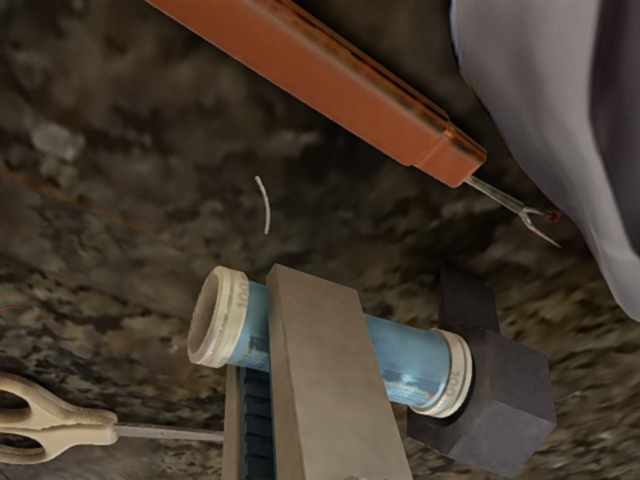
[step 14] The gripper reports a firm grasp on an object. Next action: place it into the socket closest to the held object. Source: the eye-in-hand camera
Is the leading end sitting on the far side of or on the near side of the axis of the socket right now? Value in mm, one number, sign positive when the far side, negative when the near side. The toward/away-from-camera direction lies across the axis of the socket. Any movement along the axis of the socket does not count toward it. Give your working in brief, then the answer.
Leading end at [445, 375], socket at [444, 384]
Gap along the axis ≈ 2.7 mm
Pushed straight in, it lands at [454, 378]
Its miss has a component of 7.4 px to the near side
Scale that way ≈ 2.53 px/mm
Offset = 7.4 / 2.53 = 2.9 mm
Answer: -2.9
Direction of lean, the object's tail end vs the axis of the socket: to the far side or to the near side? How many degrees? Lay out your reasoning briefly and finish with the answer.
If it were straight, the object would be seen about 54° from end-on
It's seen about 54° from end-on
Its tail end leans 54 - 54 = 0°
Answer: 0°
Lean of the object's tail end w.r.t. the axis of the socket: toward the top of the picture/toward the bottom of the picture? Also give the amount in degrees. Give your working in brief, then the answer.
Leading end at [445, 375]
50 mm back along its center line: [252, 325]
If it were straight, that would be at [260, 302]
The difference has a component of 24.9 px toward the bottom of the picture
At about 4.81 px/mm, that's 24.9 / 4.81 = 5.2 mm
Its tail end leans asin(5.2 / 50) = 6° that way, so its leading end points toward the top of the picture
Answer: Down, 6°
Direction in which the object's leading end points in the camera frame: [0.89, 0.29, 0.36]
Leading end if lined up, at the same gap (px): [435, 380]
